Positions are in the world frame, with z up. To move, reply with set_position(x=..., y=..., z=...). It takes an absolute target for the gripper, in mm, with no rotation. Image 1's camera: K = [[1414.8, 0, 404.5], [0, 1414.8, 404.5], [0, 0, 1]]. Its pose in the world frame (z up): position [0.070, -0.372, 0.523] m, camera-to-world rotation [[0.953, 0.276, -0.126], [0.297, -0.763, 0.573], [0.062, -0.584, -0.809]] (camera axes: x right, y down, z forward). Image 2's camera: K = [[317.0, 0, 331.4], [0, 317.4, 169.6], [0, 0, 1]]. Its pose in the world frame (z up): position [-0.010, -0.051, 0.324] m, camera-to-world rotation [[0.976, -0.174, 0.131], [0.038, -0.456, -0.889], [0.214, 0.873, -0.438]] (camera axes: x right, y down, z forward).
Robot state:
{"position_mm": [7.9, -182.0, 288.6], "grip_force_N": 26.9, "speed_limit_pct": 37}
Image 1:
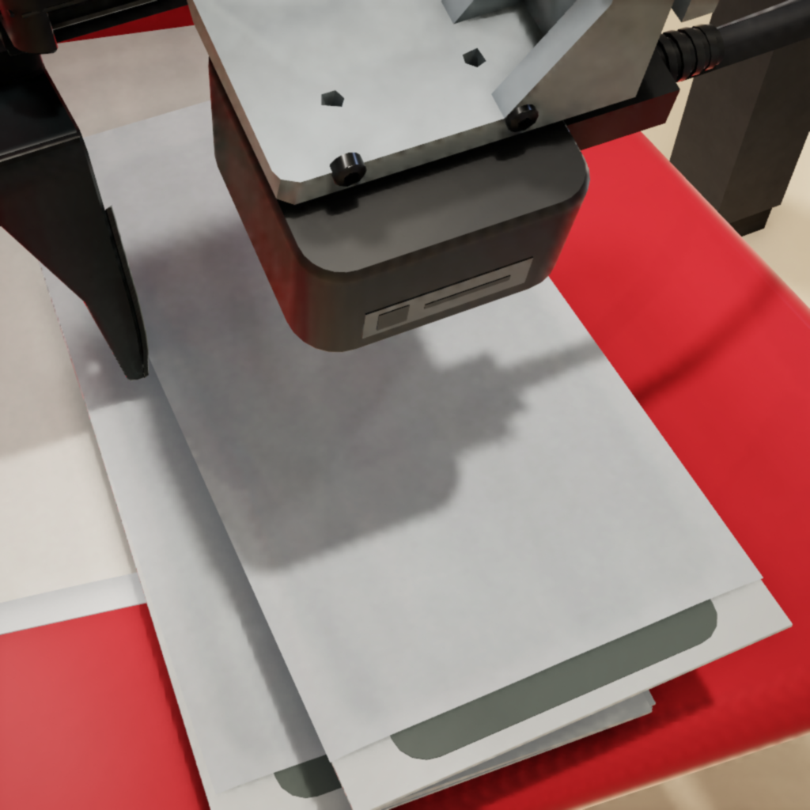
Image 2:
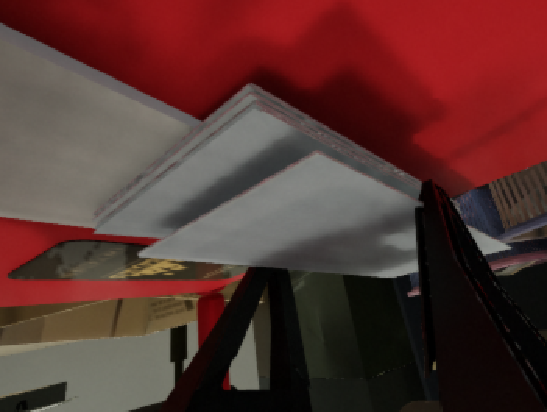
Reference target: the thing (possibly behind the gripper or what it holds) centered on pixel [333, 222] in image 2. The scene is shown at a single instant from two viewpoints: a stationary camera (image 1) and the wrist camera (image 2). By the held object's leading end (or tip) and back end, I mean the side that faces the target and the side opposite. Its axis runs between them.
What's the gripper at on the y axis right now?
-182.0 mm
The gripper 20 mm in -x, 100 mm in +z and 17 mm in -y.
set_position(x=-12.1, y=-199.0, z=388.6)
